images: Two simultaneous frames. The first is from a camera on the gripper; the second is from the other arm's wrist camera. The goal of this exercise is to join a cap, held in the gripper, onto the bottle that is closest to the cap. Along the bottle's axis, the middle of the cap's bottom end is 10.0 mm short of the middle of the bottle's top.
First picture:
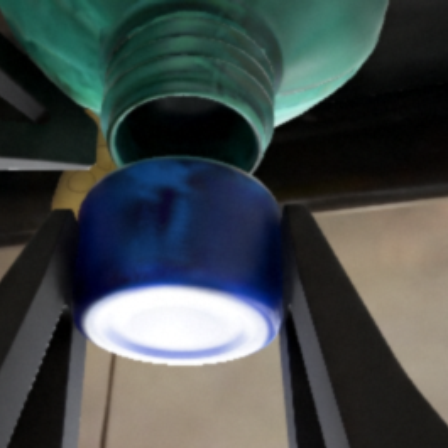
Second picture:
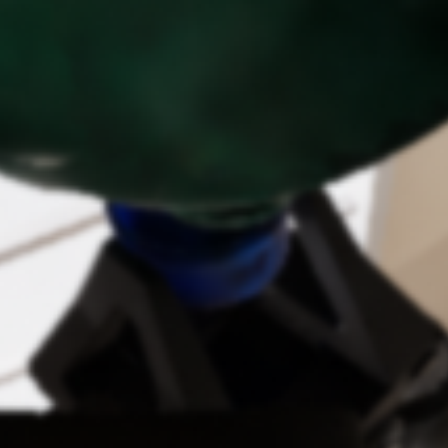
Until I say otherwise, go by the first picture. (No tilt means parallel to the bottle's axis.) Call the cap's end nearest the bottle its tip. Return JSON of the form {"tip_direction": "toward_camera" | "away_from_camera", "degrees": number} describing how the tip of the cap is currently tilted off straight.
{"tip_direction": "away_from_camera", "degrees": 2}
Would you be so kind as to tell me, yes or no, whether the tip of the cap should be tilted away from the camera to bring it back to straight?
No
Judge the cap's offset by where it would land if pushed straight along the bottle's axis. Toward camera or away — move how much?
7.4 mm toward the camera.
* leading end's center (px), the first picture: [179, 222]
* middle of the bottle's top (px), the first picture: [184, 150]
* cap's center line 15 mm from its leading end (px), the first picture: [176, 299]
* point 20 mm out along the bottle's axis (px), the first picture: [178, 250]
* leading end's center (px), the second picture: [195, 183]
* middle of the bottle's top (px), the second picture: [225, 167]
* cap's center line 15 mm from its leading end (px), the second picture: [204, 230]
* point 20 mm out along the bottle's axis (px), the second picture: [230, 234]
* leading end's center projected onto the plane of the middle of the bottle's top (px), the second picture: [191, 147]
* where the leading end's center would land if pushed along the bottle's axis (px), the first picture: [182, 177]
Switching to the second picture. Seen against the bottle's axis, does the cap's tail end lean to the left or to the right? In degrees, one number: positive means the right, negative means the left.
2
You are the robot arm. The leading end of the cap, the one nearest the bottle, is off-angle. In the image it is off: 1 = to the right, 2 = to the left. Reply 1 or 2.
2
